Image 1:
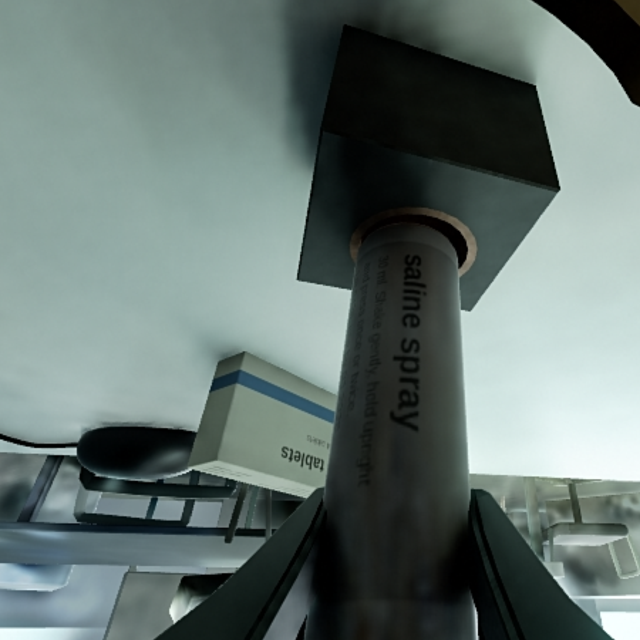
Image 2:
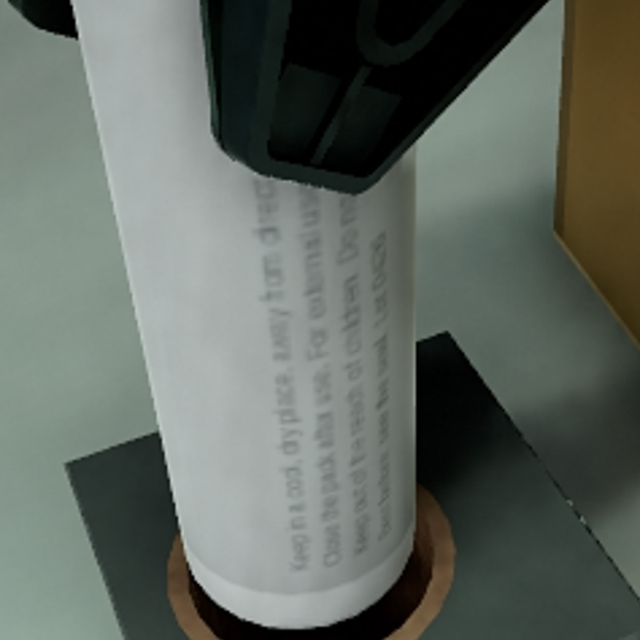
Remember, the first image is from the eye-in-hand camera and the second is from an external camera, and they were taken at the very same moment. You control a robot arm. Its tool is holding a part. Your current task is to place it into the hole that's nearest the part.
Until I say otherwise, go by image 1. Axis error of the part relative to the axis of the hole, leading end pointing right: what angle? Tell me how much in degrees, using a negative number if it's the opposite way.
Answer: 0.2

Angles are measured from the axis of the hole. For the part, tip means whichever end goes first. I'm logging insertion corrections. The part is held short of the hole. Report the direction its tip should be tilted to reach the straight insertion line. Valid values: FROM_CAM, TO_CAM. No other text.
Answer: TO_CAM

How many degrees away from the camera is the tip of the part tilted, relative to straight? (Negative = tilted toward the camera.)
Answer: 3.8°
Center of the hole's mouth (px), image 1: (413, 252)
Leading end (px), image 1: (407, 255)
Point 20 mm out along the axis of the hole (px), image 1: (411, 313)
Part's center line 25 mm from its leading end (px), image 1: (404, 331)
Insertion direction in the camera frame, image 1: [0.00, -0.81, 0.59]
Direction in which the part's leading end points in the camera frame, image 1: [0.00, -0.77, 0.64]
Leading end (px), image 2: (301, 544)
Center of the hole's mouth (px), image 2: (311, 558)
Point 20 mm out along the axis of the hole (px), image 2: (291, 448)
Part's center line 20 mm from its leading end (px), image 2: (290, 428)
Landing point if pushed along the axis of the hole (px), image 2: (302, 550)
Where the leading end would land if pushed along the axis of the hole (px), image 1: (407, 252)
